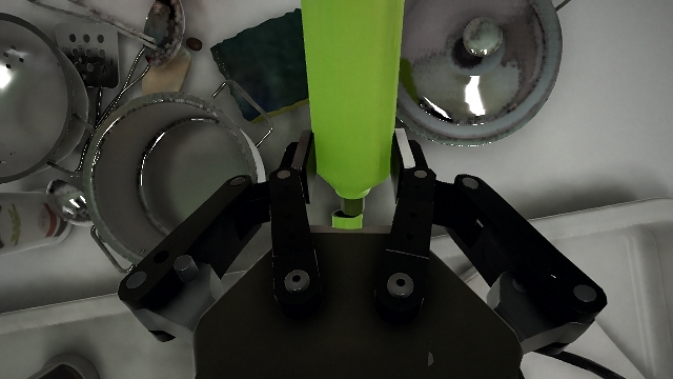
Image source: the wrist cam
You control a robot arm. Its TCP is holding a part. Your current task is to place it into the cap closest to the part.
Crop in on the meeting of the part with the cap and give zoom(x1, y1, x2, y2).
zoom(320, 130, 440, 250)
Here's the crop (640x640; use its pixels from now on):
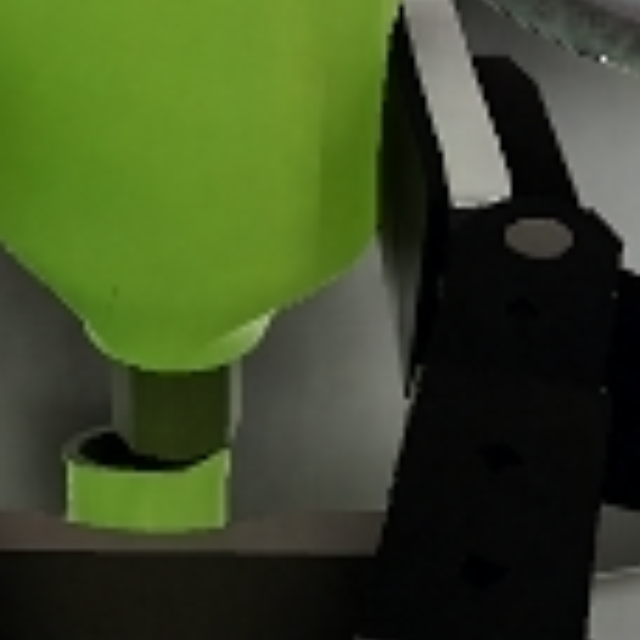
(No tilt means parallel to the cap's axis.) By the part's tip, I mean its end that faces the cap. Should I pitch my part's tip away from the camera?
No.
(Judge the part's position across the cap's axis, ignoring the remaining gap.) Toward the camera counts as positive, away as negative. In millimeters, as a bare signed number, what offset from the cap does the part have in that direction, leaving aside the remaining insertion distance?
3.3
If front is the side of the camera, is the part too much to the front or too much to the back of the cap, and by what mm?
Too much to the front, 3.3 mm.
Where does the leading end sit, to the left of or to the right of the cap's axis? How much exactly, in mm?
right, 3.5 mm
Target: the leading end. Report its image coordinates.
(176, 421)
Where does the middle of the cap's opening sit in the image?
(146, 448)
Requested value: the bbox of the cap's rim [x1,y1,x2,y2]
[77, 426, 215, 471]
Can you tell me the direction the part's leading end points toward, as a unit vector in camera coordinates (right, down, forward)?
[0.04, 0.82, 0.57]
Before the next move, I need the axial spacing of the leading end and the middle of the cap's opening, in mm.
4.3 mm
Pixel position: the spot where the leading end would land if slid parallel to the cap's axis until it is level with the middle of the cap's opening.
(177, 457)
